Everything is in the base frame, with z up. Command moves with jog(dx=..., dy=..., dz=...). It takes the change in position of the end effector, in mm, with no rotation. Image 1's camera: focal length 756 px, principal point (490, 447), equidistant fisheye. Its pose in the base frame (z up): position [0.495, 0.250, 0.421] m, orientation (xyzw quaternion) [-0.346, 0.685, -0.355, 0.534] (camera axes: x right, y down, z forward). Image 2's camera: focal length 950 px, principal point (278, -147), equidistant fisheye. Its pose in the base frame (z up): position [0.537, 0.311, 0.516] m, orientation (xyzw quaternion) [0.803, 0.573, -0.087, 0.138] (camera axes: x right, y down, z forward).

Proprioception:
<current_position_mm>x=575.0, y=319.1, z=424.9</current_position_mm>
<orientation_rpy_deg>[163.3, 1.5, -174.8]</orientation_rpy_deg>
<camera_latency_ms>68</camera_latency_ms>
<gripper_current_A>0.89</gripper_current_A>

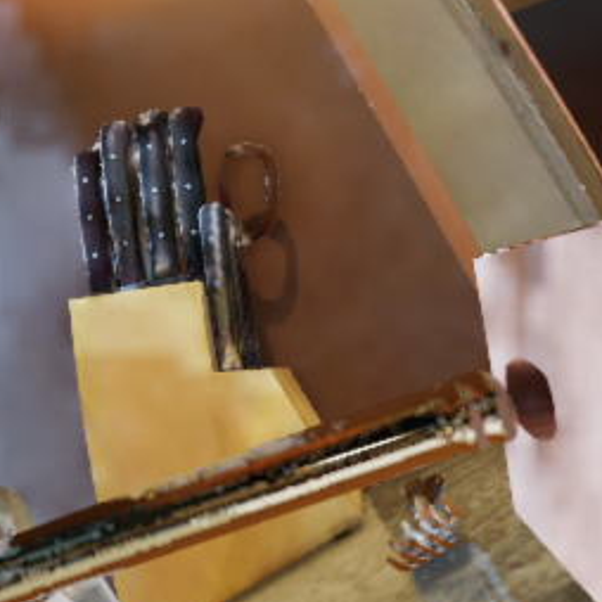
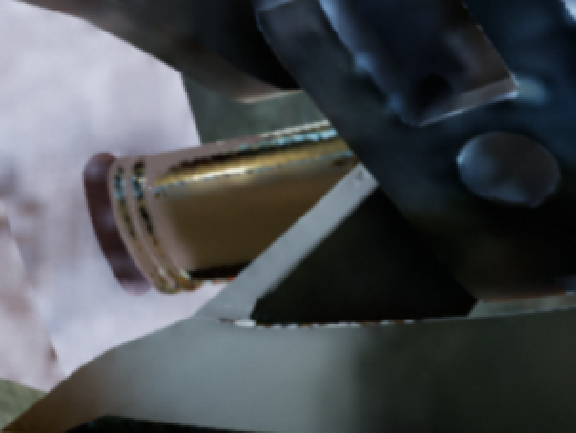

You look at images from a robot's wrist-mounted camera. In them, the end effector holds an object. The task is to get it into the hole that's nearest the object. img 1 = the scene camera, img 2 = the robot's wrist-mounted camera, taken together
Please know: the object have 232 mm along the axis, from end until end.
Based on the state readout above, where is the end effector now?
x=575.0, y=319.1, z=424.9
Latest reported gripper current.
0.89 A
